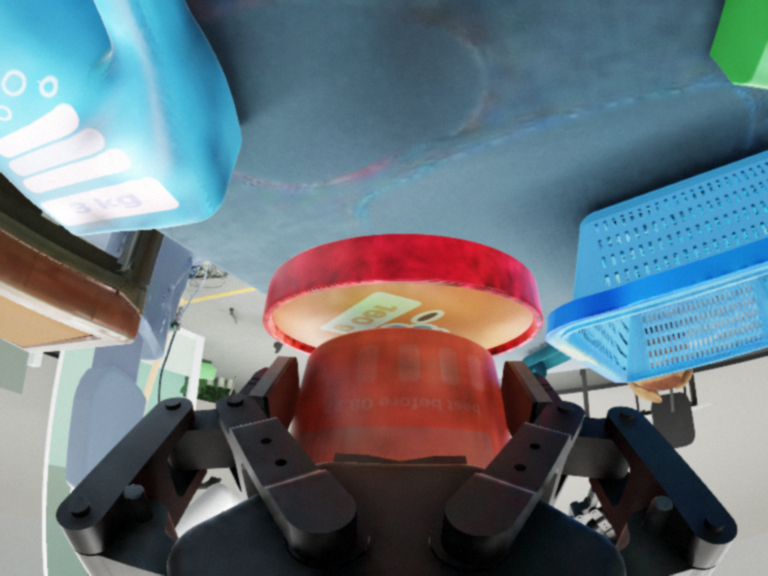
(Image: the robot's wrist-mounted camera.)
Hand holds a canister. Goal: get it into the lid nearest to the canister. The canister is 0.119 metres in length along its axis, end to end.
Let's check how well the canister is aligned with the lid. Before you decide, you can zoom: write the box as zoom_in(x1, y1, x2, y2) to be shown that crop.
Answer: zoom_in(160, 106, 630, 576)
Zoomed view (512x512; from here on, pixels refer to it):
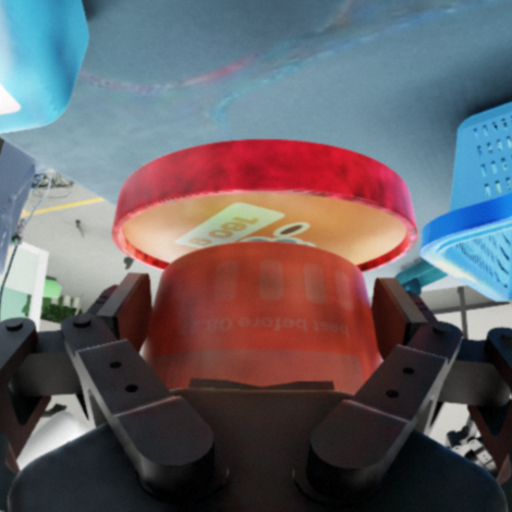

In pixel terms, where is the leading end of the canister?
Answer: x=262, y=288

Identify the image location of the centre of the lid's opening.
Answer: x=264, y=253

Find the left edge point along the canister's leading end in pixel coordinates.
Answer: x=162, y=286

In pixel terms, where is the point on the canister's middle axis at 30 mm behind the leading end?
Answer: x=261, y=359

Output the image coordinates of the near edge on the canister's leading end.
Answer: x=262, y=238

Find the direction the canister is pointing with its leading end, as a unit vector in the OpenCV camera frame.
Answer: [0.03, -0.82, 0.57]

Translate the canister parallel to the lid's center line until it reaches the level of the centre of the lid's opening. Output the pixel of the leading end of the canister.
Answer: x=262, y=263

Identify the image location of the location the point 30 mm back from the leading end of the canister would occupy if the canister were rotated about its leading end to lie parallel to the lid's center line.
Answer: x=261, y=361

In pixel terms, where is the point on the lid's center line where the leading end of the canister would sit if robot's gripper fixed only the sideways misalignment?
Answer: x=264, y=280

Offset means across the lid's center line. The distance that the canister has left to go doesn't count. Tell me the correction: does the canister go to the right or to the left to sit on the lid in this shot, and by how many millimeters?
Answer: To the right, 0.7 millimeters

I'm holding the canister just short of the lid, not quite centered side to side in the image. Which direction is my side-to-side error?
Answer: Leftward.

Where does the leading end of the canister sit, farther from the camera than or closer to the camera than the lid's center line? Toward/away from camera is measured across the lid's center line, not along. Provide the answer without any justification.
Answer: Farther

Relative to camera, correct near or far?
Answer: Near

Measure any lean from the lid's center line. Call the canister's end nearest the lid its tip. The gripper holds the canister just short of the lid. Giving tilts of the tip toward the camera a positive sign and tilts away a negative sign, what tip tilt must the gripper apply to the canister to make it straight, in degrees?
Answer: +11°

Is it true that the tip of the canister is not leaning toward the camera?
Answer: Yes

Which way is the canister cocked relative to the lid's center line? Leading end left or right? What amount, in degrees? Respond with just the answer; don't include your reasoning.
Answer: 0 deg

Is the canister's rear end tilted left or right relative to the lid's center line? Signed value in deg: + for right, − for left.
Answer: 0
